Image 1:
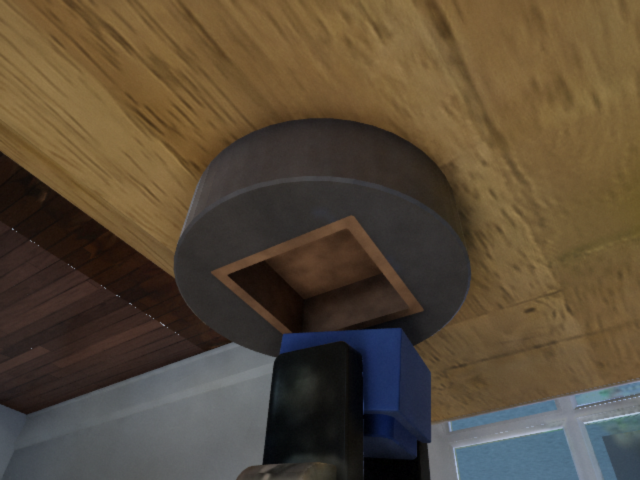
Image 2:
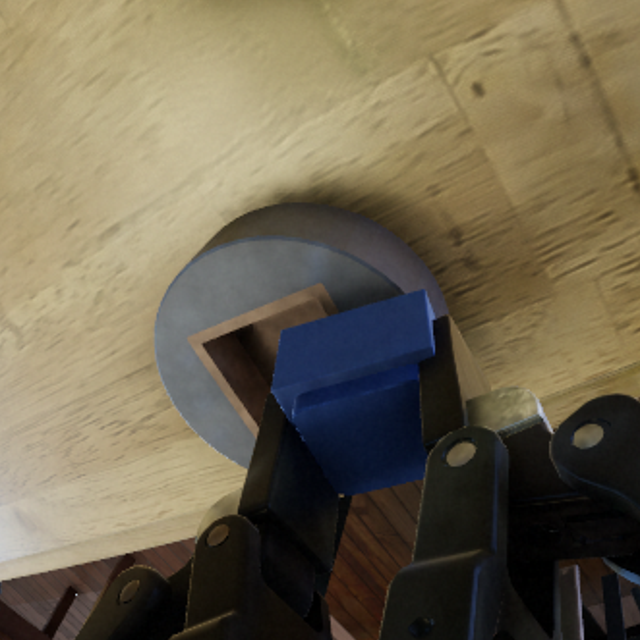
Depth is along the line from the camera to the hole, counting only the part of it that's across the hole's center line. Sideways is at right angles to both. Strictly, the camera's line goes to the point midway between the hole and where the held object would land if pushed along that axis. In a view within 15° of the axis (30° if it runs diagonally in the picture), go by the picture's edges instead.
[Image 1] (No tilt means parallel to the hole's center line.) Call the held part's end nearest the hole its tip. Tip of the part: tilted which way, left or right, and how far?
5° to the right

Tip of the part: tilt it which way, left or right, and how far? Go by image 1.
5° to the left

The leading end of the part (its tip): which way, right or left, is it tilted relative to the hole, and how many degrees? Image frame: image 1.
Right, 5°

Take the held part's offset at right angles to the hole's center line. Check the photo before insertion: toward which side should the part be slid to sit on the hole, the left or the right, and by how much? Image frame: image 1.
The left, 10.3 mm

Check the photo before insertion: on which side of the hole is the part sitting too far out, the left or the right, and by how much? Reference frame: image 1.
The right, 10.3 mm

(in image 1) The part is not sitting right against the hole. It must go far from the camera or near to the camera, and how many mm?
Near to the camera, by 20.7 mm.

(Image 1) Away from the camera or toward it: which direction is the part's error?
Away from the camera.

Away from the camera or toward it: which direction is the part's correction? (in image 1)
Toward the camera.

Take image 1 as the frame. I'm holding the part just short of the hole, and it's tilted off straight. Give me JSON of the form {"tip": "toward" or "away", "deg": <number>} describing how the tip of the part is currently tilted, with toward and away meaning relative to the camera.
{"tip": "toward", "deg": 11}

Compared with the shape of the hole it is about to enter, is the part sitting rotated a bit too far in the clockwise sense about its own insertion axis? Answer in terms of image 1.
Yes

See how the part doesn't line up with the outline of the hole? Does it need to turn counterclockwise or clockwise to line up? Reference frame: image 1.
counterclockwise
